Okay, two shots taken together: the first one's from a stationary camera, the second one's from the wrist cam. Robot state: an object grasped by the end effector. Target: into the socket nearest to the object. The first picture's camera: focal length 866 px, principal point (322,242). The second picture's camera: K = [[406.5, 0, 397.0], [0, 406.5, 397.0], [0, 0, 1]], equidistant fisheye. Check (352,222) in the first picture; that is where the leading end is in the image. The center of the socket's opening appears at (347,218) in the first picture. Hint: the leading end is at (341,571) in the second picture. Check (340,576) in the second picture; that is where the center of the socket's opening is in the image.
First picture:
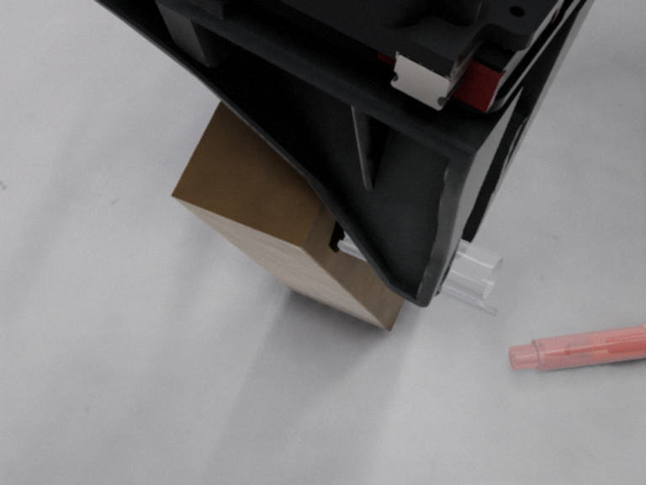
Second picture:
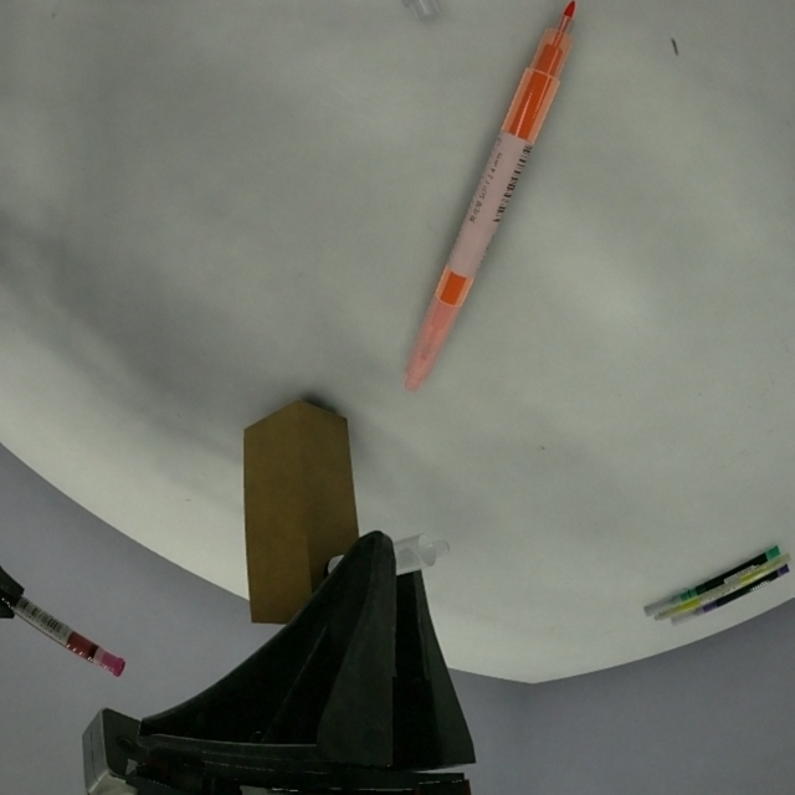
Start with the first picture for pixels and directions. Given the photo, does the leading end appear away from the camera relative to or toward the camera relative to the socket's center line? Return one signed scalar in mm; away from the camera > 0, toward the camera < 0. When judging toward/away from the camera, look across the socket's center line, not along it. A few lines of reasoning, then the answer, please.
The first picture: leading end at (352,222), socket at (347,218)
The second picture: leading end at (341,571), socket at (340,576)
Let g be the gap along the axis, d the offset away from the first picture's camera, and s the offset downward in the first picture
s ≈ 0.5 mm
In the first picture it looks 1.5 mm out along the axis: 0.92 g + 0.4 d = 1.5
In the second picture it looks -1.9 mm across the axis (down is positive): -0.98 d - 0.17 s = -1.9
Solving: g = 0.8 mm, d = 1.9 mm
Answer: 1.9
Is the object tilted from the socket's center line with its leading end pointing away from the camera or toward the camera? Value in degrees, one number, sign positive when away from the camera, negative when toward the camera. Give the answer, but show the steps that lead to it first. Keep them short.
Leading end at (352,222)
30 mm back along its center line: (455,269)
If it were straight, that would be at (456,261)
The difference has a component of 1.9 px away from the camera
At about 1.1 px/mm, that's 1.9 / 1.1 = 1.7 mm
Its back end leans asin(1.7 / 30) = 3° that way, so its leading end points toward the camera
Answer: -3
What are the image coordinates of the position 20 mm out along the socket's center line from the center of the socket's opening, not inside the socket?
(416,244)
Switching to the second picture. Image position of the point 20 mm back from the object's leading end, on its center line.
(383,562)
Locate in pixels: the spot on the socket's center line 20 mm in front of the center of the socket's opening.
(380,571)
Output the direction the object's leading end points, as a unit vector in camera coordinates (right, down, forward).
[-0.82, 0.41, 0.41]
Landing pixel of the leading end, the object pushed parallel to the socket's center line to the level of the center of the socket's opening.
(340,572)
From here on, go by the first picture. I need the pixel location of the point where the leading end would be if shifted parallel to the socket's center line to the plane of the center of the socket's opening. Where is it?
(349,221)
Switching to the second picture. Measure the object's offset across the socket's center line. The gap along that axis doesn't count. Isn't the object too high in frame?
Yes
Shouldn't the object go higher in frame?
No
